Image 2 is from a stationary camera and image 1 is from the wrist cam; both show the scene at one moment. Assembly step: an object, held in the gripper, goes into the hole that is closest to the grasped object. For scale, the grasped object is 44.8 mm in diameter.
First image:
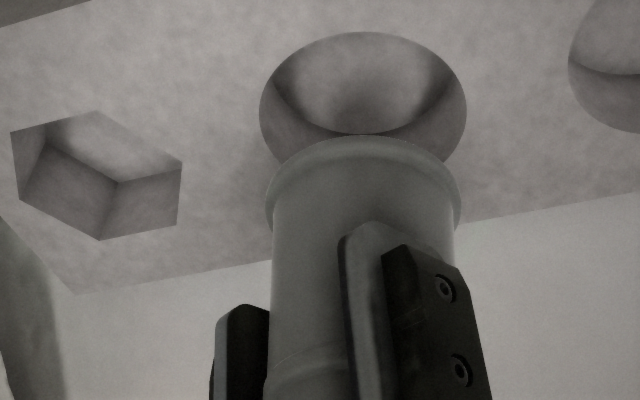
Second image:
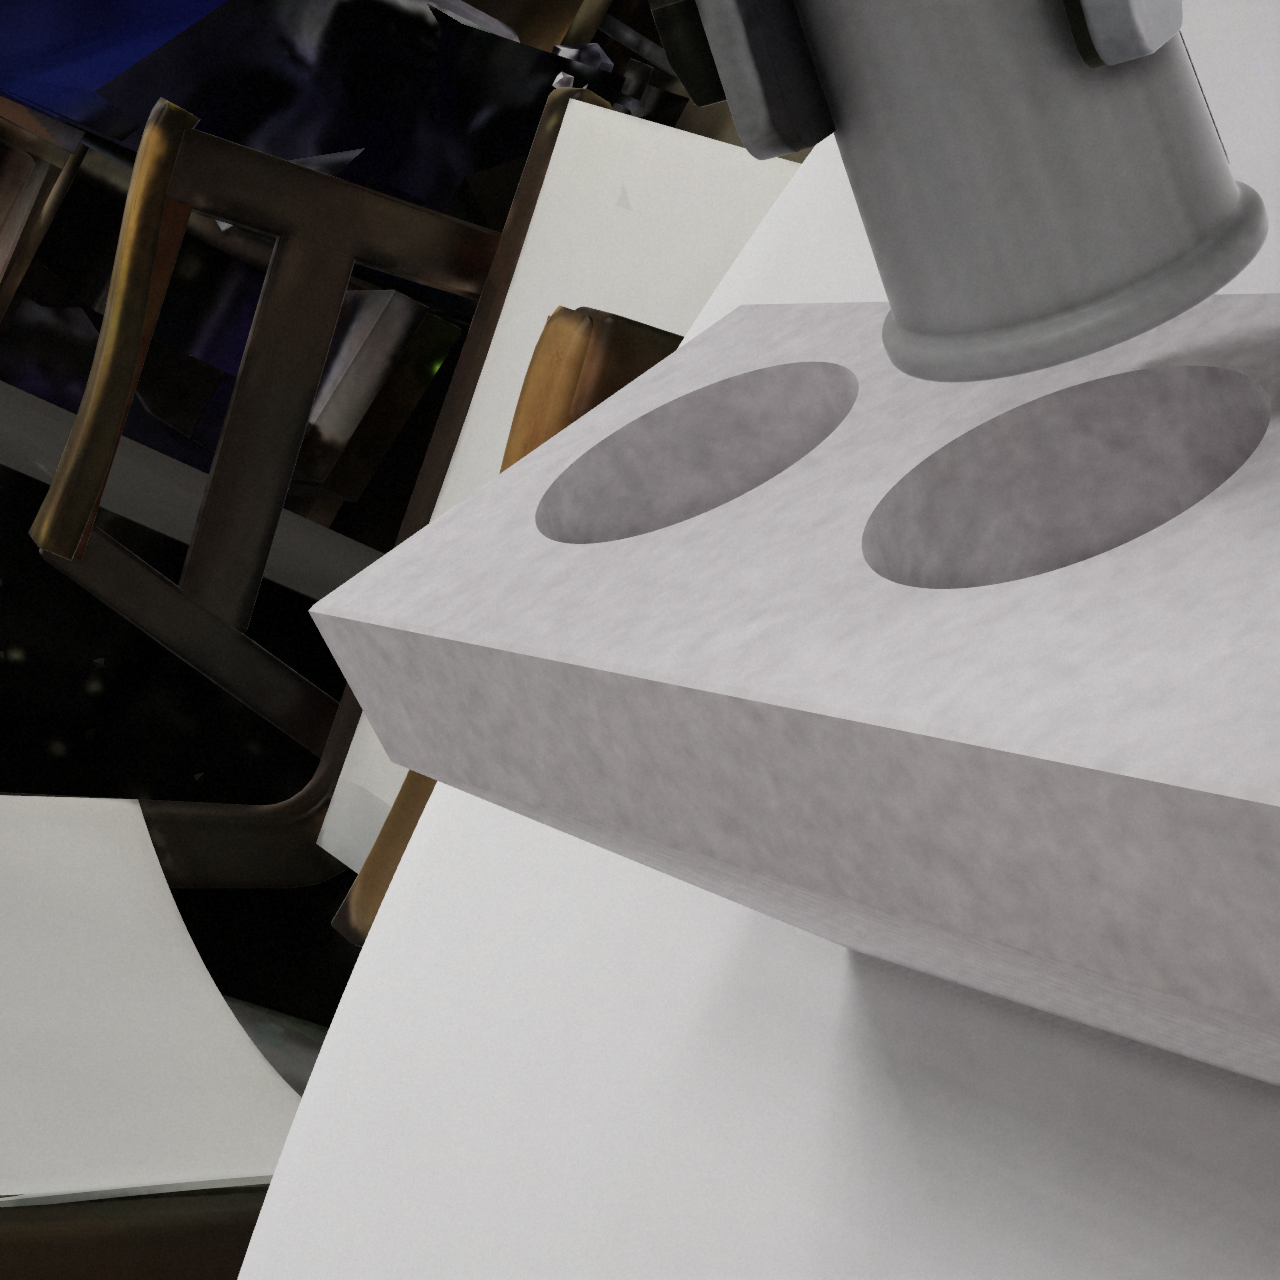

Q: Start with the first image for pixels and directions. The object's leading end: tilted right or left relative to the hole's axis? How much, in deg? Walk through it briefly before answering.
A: Leading end at (362, 204)
10 mm back along its center line: (362, 236)
If it were straight, that would be at (362, 236)
The difference has a component of 0.2 px left
At about 4.51 px/mm, that's 0.2 / 4.51 = 0.0 mm
Its rear end leans asin(0.0 / 10) = 0° that way
=> 0°
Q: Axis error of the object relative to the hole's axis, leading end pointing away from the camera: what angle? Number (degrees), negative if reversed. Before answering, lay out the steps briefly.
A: If it were straight, the object would be seen about 46° from end-on
It's seen about 47° from end-on
Its rear end leans 47 - 46 = 1° away from the camera, so its leading end points toward the camera
=> -1
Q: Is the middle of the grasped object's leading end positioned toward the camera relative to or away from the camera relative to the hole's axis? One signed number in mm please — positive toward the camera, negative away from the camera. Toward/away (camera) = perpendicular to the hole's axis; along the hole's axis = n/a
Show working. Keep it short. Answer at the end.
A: The first image: leading end at (362, 204), hole at (362, 121)
The second image: leading end at (1077, 294), hole at (1060, 472)
Let g be the gap along the axis, d the offset away from the first image's camera, and s the offset to the right in the first image
s ≈ 0.0 mm
In the first image it looks 19.1 mm out along the axis: 0.64 g + 0.77 d = 19.1
In the second image it looks 18.1 mm out along the axis: 0.92 g + 0.16 d + 0.36 s = 18.1
Solving: g = 18.0 mm, d = 9.9 mm
=> -9.9
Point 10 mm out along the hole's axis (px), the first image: (362, 148)
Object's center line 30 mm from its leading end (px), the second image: (988, 49)
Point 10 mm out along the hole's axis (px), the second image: (1031, 397)
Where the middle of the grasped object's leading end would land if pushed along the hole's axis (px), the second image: (1129, 430)
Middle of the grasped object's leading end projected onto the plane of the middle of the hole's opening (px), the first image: (362, 151)
